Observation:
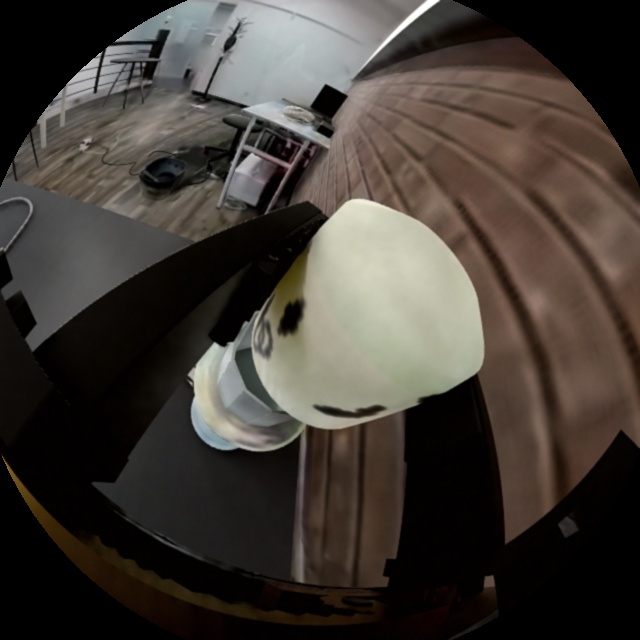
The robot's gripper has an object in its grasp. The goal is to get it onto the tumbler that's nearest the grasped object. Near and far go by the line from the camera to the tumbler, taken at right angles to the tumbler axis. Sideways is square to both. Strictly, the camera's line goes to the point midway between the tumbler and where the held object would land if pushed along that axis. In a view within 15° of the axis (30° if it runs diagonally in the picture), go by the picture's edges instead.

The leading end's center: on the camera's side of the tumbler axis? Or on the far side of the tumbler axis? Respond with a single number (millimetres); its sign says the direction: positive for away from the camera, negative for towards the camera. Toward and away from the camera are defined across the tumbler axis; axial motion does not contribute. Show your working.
Leading end at (327, 351), tumbler at (289, 357)
Gap along the axis ≈ 23.1 mm
Pushed straight on, it lands at (302, 368)
Its miss has a component of 3.4 px away from the camera
Scale that way ≈ 1.69 px/mm
Offset = 3.4 / 1.69 = 2.0 mm
So: 2.0
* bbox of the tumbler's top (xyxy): [232, 307, 338, 415]
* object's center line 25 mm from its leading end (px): (364, 323)
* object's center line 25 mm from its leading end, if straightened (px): (364, 324)
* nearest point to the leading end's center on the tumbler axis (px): (311, 338)
